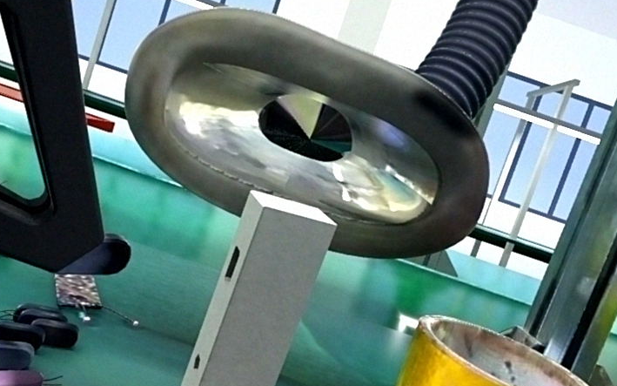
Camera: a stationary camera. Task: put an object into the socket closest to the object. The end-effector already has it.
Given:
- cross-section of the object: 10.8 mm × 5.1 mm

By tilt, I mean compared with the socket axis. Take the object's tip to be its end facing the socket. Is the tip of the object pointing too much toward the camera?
No
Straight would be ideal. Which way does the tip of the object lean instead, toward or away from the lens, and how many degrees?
Away from the lens, 14°
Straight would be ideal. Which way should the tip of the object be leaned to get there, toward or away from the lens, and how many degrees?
Toward the lens, 14°
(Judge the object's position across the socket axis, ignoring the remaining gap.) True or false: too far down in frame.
True
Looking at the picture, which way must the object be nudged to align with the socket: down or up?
Up
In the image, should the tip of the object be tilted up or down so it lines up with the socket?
down
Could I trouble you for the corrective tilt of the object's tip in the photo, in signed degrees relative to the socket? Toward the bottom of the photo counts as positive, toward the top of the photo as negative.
+8°
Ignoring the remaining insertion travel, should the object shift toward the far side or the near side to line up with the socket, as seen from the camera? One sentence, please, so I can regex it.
It should shift toward the near side.
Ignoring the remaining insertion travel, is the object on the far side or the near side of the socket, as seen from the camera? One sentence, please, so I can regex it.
It is on the far side.
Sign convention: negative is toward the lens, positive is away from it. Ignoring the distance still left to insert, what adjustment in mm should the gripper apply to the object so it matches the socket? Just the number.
-2.2
